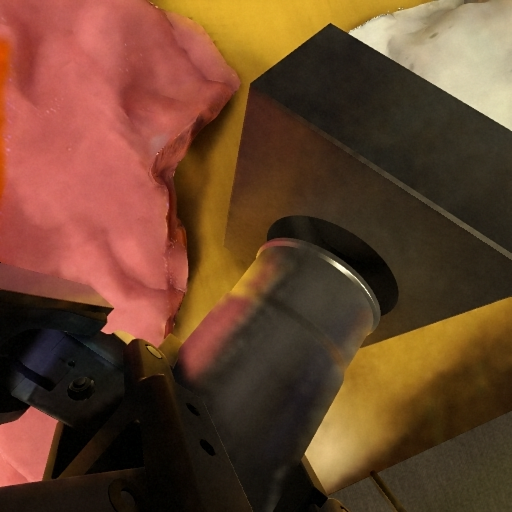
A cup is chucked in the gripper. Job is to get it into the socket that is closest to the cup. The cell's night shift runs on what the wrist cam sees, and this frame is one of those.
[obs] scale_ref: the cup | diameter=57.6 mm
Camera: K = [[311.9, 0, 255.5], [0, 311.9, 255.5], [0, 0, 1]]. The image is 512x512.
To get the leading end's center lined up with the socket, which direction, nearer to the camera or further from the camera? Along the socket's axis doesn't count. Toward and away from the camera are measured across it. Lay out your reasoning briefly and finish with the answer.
Leading end at [313, 289], socket at [325, 271]
Gap along the axis ≈ 9.6 mm
Pushed straight in, it lands at [323, 273]
Its miss has a component of 3.0 px further from the camera
Scale that way ≈ 1.19 px/mm
Offset = 3.0 / 1.19 = 2.5 mm
Answer: Nearer
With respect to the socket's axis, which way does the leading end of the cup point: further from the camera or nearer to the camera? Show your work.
If it were straight, the cup would be seen about 62° from end-on
It's seen about 60° from end-on
Its back end leans 62 - 60 = 2° nearer to the camera, so its leading end points further from the camera
Answer: Further
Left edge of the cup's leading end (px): [258, 252]
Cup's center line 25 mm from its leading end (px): [281, 335]
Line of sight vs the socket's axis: 58 degrees
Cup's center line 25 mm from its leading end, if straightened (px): [281, 336]
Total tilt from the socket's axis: 2 degrees
